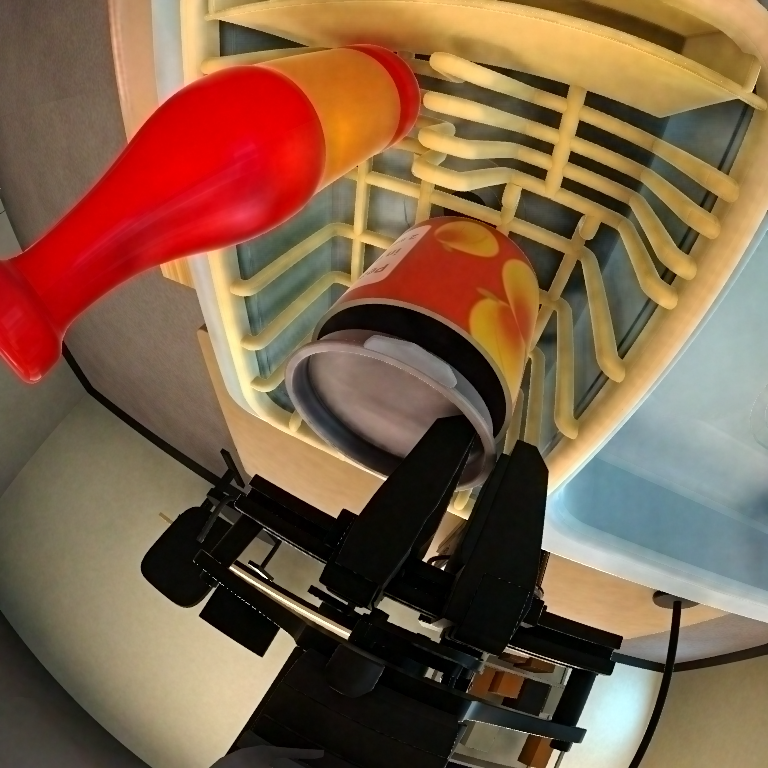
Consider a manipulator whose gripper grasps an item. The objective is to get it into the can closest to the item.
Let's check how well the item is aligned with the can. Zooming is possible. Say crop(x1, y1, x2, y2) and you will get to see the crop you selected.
crop(270, 240, 580, 550)
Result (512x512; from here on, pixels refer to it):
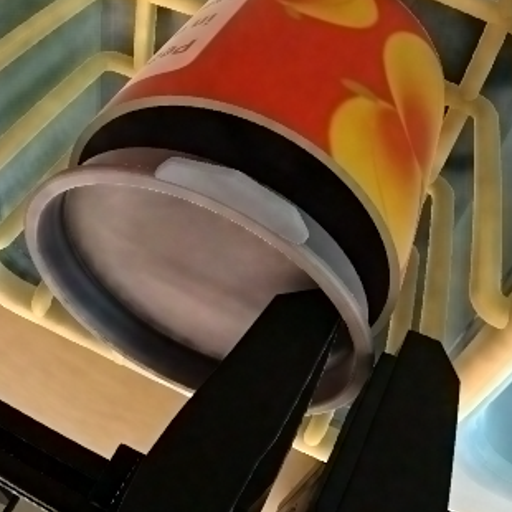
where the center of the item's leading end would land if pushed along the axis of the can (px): [216, 259]
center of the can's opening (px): [222, 248]
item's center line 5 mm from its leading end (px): [194, 297]
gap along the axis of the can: 4.2 mm
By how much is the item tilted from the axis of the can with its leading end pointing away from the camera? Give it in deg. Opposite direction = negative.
-4
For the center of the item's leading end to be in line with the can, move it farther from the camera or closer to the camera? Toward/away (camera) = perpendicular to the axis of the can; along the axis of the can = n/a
closer
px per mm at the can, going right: 5.7
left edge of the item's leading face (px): [63, 196]
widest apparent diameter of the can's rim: 341 px
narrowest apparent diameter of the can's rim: 213 px
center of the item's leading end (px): [206, 276]
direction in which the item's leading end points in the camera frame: [0.43, -0.72, 0.55]
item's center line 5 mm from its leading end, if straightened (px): [194, 296]
